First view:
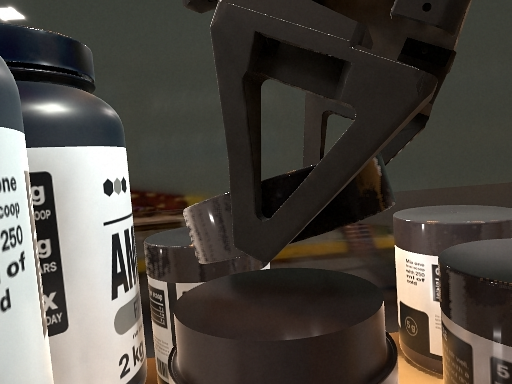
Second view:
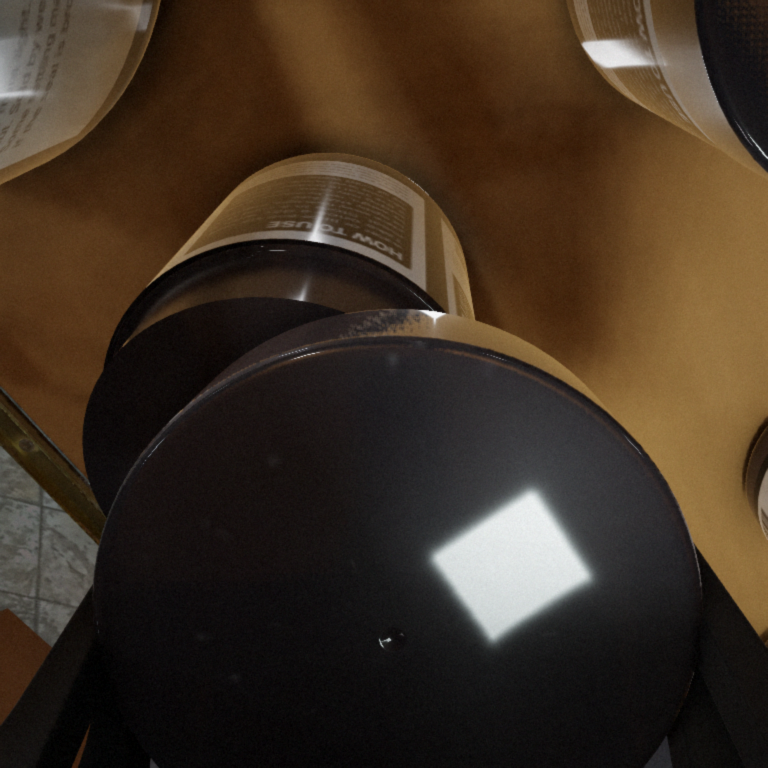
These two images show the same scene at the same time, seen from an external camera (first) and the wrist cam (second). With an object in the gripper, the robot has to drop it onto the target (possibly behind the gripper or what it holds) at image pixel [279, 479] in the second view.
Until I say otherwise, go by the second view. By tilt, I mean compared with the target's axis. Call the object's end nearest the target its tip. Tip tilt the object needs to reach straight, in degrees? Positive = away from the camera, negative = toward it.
-14.4°

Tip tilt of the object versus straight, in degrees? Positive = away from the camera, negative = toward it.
+14.4°

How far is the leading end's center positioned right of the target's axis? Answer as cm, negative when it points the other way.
+2.5

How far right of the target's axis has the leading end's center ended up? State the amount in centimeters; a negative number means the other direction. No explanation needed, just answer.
+2.5

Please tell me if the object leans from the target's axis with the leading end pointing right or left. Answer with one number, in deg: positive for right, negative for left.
+1.8

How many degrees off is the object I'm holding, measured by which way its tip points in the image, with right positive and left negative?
1.8°
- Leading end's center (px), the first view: x=295, y=231
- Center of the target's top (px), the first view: x=277, y=295
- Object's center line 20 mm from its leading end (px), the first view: x=282, y=189
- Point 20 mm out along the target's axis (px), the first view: x=273, y=247
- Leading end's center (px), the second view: x=395, y=557
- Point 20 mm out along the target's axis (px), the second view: x=261, y=545
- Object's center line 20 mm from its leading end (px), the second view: x=393, y=621
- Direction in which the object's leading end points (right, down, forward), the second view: [0.03, -0.26, 0.96]
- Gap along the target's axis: 2.2 cm
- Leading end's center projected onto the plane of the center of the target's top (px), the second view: x=399, y=484
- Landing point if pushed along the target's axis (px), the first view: x=298, y=277

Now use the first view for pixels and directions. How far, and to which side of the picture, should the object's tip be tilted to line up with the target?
13.3° to the left

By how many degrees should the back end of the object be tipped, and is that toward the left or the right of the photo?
13.3°, toward the right.

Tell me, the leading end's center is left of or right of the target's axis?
Right

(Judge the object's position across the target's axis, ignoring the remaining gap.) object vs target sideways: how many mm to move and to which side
10 mm, left
